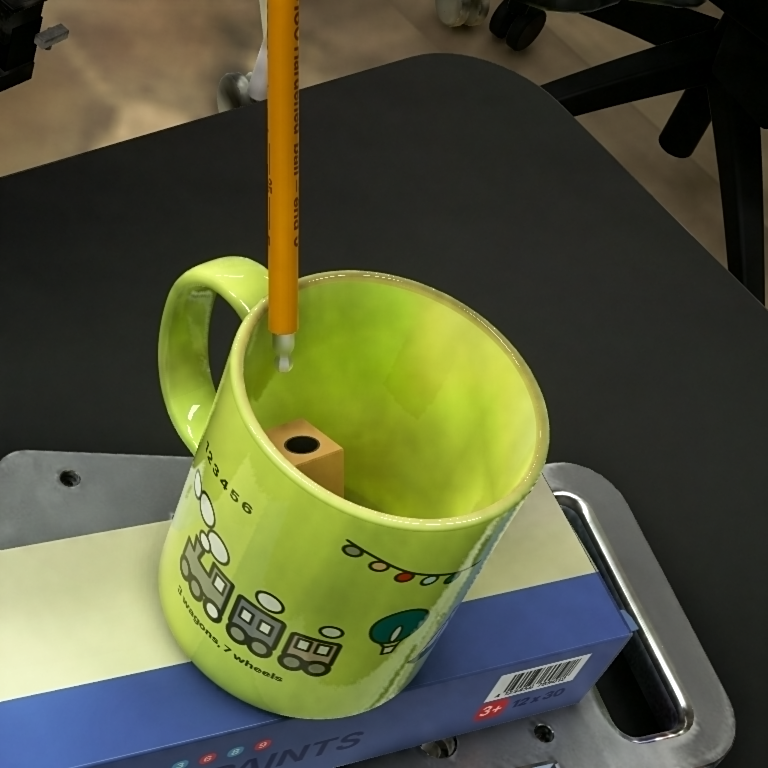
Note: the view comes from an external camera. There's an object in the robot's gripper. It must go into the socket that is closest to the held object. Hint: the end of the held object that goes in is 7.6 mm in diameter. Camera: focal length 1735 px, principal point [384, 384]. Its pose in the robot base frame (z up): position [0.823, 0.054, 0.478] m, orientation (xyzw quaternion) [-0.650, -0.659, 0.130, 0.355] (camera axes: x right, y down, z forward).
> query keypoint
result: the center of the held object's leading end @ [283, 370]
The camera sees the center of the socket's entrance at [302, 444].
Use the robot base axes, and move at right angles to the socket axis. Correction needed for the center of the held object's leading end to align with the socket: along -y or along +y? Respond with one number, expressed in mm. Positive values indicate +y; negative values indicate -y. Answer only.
+3.9

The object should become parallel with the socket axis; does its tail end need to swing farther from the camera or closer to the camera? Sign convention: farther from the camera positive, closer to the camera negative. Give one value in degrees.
-6

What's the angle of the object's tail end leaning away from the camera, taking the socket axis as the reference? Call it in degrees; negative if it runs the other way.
+6

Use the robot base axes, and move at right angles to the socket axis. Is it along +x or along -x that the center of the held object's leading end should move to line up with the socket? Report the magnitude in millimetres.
2.6 mm +x

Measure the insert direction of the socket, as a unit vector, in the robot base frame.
[0.36, 0.24, -0.90]

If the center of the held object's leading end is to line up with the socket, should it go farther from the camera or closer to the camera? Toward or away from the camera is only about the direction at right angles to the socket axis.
Closer

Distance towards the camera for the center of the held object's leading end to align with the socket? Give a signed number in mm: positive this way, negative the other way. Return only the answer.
+2.6

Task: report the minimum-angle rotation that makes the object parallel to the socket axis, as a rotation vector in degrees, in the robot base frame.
[1, 6, 2]

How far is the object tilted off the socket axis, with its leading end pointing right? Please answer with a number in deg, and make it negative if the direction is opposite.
-1
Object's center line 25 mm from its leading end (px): [283, 279]
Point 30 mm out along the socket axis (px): [299, 344]
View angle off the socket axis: 59 degrees
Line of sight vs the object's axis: 68 degrees
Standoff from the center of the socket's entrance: 21.1 mm
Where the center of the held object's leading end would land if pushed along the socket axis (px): [285, 440]
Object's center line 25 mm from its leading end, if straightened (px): [281, 283]
